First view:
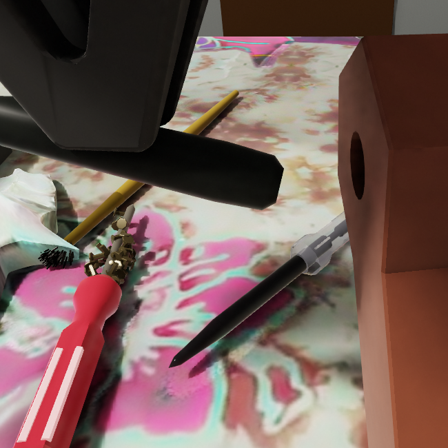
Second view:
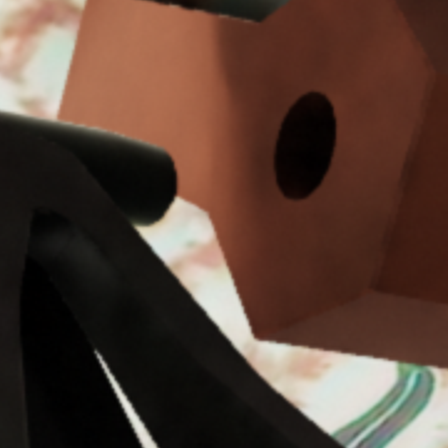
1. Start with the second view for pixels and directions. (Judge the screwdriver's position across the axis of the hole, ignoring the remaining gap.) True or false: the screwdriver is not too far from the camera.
False

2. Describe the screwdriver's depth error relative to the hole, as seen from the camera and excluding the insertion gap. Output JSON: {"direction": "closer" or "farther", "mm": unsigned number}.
{"direction": "farther", "mm": 4.1}

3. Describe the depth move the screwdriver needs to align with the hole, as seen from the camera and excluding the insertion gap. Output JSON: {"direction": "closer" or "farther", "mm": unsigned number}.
{"direction": "closer", "mm": 4.1}

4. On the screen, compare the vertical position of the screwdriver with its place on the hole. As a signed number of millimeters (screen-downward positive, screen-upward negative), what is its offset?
+8.4 mm

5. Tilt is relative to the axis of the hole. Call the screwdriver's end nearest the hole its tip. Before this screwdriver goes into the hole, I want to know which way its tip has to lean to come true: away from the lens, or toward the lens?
Toward the lens

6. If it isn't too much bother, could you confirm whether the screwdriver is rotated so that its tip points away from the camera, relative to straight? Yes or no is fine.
Yes
